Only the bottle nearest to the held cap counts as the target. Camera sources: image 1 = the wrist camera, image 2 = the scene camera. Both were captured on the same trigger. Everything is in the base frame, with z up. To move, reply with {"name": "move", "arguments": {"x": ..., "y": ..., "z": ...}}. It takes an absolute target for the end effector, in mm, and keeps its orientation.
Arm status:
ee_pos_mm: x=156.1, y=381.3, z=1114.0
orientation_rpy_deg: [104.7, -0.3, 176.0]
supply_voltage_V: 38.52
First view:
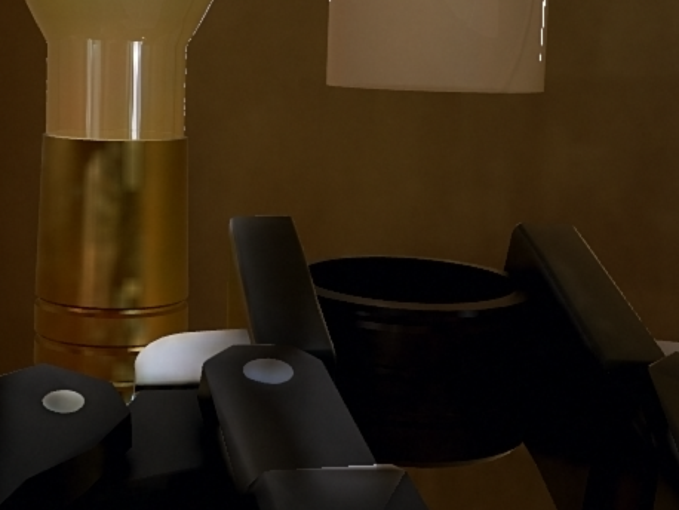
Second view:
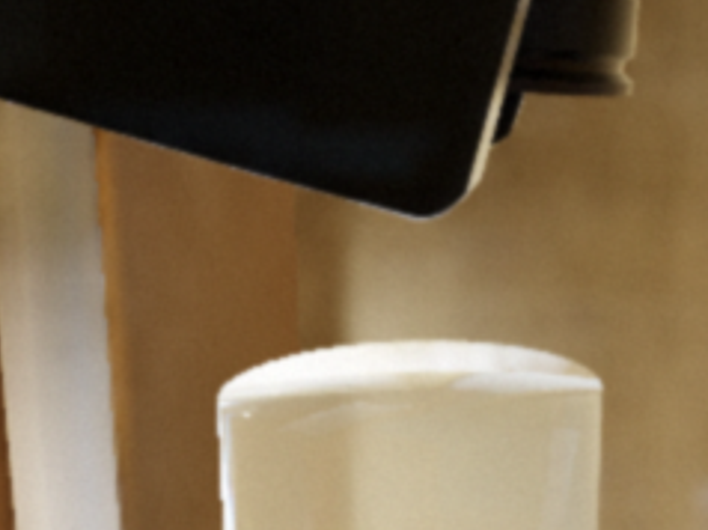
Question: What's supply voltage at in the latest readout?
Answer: 38.52 V
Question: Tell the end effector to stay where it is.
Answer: {"name": "move", "arguments": {"x": 156.1, "y": 381.3, "z": 1114.0}}
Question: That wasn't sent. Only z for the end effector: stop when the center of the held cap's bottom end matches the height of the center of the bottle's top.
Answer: {"name": "move", "arguments": {"x": 156.1, "y": 381.3, "z": 1091.5}}
